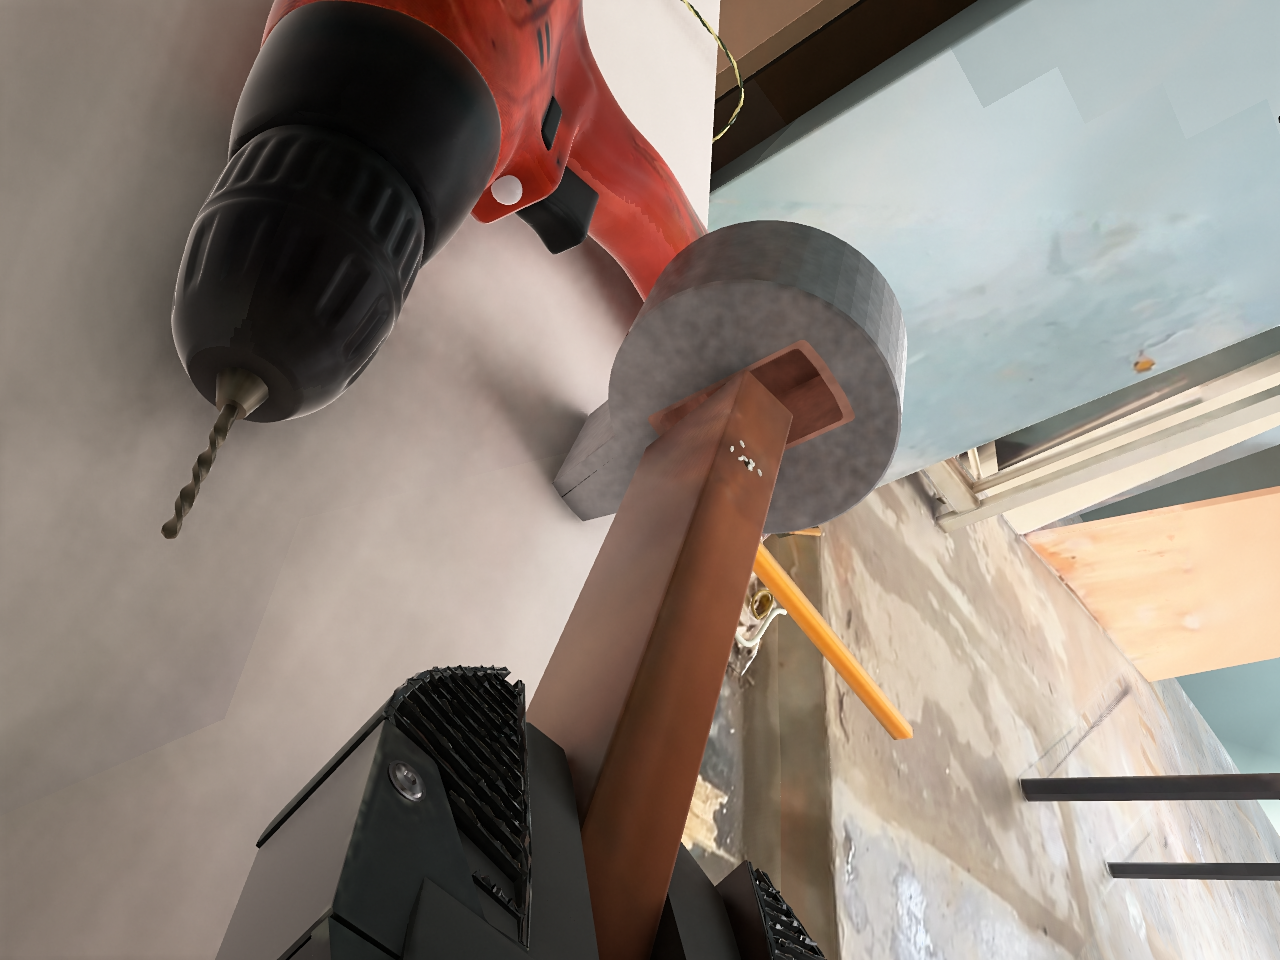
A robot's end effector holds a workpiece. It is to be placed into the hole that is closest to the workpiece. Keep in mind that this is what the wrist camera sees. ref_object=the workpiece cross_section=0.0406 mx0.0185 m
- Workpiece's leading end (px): (716, 433)
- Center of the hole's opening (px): (749, 417)
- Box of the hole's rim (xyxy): [656, 345, 847, 481]
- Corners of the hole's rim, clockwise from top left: (656, 417), (801, 345), (847, 416), (703, 481)
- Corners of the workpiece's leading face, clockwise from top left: (643, 449), (745, 368), (794, 416), (690, 492)
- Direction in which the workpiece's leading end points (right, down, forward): [0.25, -0.57, 0.79]
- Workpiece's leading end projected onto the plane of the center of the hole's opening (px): (718, 429)
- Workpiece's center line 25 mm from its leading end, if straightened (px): (698, 486)
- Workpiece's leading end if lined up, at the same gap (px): (748, 421)
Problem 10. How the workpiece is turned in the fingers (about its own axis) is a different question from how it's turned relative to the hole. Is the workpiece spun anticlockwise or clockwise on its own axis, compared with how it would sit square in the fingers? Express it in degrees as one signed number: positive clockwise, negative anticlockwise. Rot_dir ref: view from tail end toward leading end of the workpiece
1
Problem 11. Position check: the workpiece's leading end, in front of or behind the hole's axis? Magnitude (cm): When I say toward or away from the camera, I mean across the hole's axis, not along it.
0.7 cm behind
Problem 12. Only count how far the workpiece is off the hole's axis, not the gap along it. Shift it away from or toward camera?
Toward
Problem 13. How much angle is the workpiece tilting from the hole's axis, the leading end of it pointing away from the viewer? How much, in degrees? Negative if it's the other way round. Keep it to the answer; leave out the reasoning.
-1
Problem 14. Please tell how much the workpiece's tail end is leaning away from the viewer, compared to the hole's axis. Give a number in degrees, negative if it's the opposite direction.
1
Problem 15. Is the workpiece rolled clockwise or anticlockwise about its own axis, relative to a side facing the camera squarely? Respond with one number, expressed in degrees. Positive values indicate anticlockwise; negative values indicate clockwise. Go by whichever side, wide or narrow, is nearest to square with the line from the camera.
-28
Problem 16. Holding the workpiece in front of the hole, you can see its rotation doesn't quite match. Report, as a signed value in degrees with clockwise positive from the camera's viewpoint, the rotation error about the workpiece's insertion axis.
-12 degrees
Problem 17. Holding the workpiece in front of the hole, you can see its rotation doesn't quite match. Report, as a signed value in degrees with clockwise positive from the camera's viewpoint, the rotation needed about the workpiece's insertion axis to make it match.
+12 degrees
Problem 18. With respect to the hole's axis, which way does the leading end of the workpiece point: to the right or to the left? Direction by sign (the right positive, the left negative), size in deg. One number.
1
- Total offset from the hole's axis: 1.0 cm
